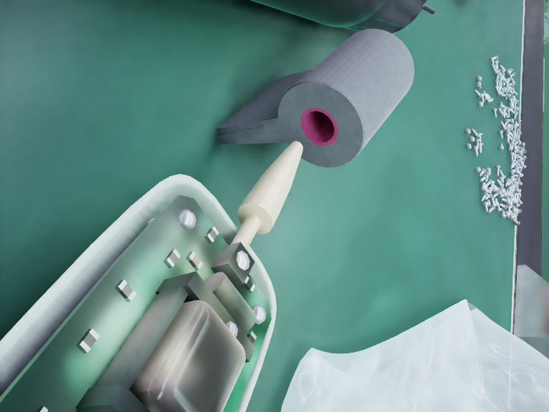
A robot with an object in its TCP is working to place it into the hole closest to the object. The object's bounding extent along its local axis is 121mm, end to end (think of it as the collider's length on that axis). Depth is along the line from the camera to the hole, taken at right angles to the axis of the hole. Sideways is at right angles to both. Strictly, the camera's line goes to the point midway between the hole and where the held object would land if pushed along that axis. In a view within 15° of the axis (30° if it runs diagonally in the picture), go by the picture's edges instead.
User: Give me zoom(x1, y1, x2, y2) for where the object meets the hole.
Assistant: zoom(200, 40, 370, 210)
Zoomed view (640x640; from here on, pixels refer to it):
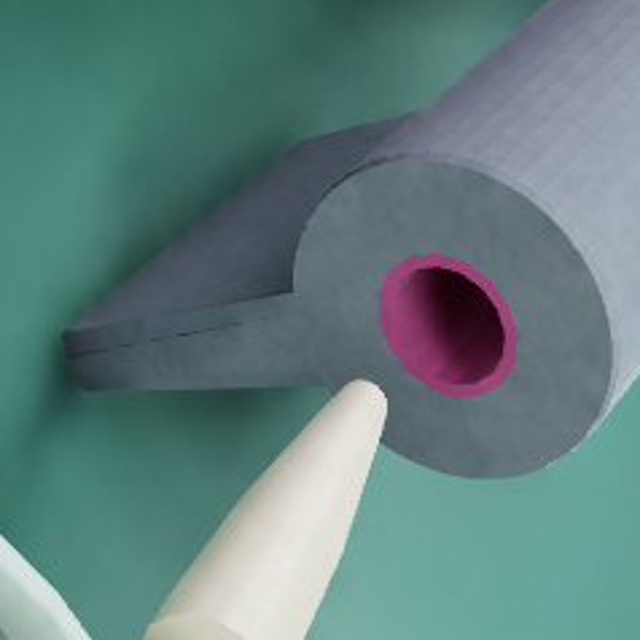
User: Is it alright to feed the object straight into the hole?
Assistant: No. Tilt the object's back end 8° left and 6° to the far side, pivoting on its leading end. Then slide it straight in.
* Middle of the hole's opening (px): (446, 326)
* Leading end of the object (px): (364, 401)
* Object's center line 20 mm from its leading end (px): (239, 616)
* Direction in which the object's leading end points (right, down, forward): [0.32, -0.59, 0.74]
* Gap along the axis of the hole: 9.5 mm
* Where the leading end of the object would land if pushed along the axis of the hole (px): (439, 323)
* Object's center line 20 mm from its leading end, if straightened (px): (171, 600)
